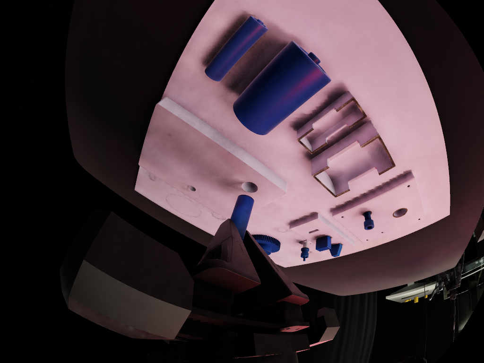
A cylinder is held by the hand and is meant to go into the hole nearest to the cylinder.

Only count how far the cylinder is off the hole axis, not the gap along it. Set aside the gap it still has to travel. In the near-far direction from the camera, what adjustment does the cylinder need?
Move it farther from the camera.
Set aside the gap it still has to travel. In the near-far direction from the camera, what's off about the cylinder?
It's too near the camera.
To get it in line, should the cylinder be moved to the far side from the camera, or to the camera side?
To the far side from the camera, 9.7 mm.
